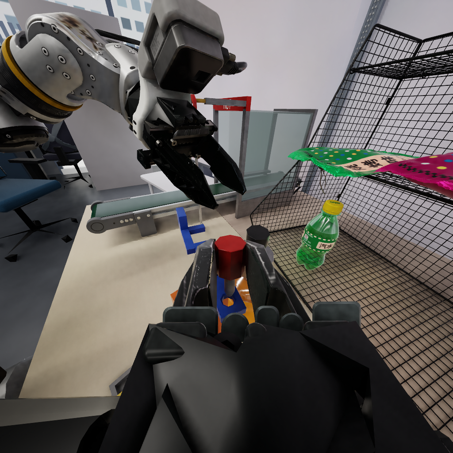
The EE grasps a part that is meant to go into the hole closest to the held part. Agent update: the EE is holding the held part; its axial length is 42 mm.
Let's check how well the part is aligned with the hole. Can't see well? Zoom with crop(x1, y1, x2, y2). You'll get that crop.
crop(190, 210, 290, 310)
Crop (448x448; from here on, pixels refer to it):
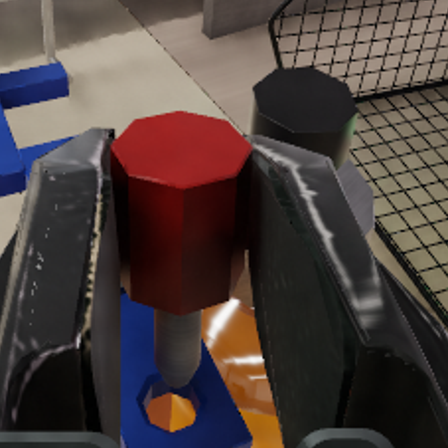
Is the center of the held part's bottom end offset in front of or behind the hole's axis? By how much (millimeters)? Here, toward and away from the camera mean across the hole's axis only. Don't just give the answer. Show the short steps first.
Lower end at (176, 377), hole at (171, 400)
Gap along the axis ≈ 2.7 mm
Pushed straight in, it lands at (176, 387)
Its miss has a component of 13.2 px away from the viewer
Scale that way ≈ 6.12 px/mm
Offset = 13.2 / 6.12 = 2.2 mm
So: 2.2 mm behind
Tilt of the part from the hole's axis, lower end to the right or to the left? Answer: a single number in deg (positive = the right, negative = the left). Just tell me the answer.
2
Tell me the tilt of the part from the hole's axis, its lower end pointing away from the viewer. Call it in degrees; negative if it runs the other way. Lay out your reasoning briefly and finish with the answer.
If it were straight, the part would be seen about 31° from end-on
It's seen about 41° from end-on
Its top leans 41 - 31 = 10° away from the viewer, so its lower end points toward the viewer
So: -10
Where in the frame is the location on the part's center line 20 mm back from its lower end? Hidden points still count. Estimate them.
(178, 277)
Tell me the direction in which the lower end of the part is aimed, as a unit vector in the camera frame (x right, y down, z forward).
[-0.01, 0.90, 0.44]
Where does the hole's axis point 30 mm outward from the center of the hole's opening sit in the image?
(180, 273)
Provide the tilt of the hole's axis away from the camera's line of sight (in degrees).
30
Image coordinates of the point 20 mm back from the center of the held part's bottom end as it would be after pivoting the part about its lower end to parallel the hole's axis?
(182, 295)
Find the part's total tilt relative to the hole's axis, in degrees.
9
